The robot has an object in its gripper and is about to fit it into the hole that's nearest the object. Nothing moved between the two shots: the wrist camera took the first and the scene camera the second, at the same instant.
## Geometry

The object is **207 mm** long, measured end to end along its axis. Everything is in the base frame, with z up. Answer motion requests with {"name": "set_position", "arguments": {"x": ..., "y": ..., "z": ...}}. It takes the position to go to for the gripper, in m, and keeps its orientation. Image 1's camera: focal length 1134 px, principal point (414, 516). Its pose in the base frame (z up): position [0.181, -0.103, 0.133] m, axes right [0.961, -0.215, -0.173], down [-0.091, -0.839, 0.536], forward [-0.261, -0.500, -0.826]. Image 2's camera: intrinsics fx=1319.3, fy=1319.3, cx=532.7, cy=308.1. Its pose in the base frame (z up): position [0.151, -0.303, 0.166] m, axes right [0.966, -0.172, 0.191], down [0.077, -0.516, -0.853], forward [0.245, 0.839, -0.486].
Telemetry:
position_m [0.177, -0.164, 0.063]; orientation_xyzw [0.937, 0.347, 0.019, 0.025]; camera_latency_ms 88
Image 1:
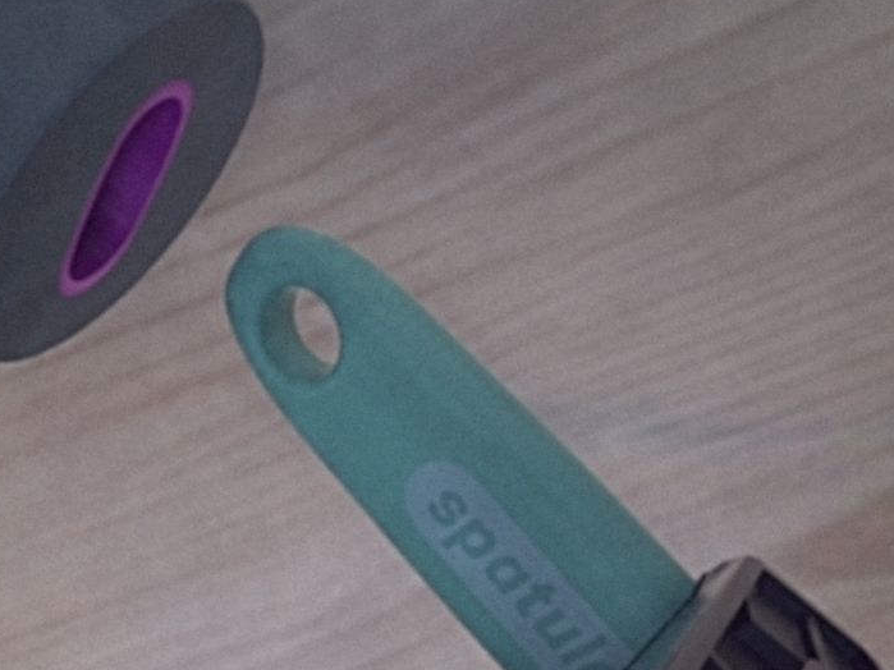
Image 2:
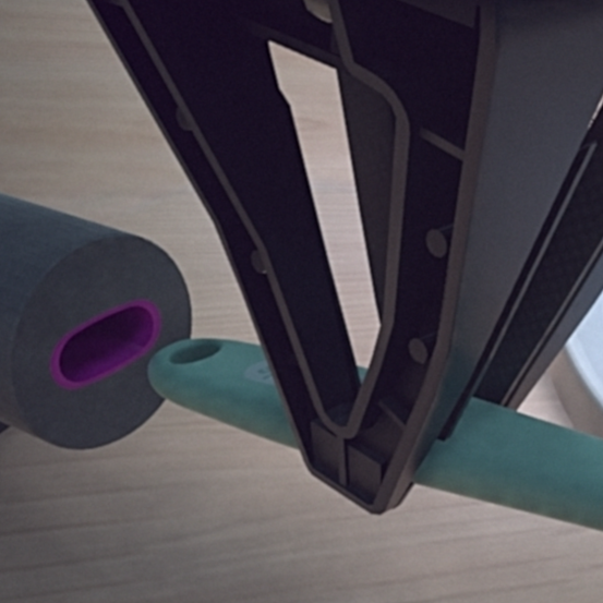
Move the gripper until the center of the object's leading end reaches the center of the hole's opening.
{"name": "set_position", "arguments": {"x": 0.168, "y": -0.158, "z": 0.062}}

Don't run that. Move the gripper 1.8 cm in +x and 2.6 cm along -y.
{"name": "set_position", "arguments": {"x": 0.195, "y": -0.190, "z": 0.063}}

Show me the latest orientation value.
[0.937, 0.347, 0.019, 0.025]
